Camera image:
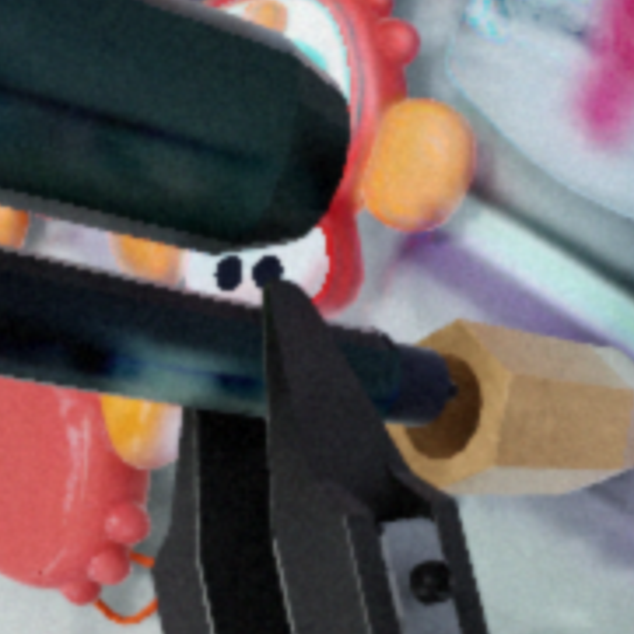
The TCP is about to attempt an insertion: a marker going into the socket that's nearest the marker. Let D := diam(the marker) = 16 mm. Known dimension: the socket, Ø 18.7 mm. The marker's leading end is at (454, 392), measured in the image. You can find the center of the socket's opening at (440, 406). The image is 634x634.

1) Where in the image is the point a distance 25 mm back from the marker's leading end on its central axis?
(346, 375)
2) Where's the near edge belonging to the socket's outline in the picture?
(482, 411)
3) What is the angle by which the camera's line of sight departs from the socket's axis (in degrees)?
43
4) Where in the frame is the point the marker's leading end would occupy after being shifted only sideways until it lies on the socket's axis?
(432, 405)
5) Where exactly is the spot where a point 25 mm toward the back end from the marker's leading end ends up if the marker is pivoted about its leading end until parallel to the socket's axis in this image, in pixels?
(343, 377)
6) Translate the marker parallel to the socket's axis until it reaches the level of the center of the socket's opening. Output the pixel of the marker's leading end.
(462, 393)
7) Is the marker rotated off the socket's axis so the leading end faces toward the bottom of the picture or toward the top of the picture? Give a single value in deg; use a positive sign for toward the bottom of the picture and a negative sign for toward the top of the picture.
+1
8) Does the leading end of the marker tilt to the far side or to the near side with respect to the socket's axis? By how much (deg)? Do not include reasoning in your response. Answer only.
1 degree to the far side
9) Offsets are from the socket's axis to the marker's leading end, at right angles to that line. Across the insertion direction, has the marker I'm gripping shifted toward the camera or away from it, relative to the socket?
It has shifted toward the camera.
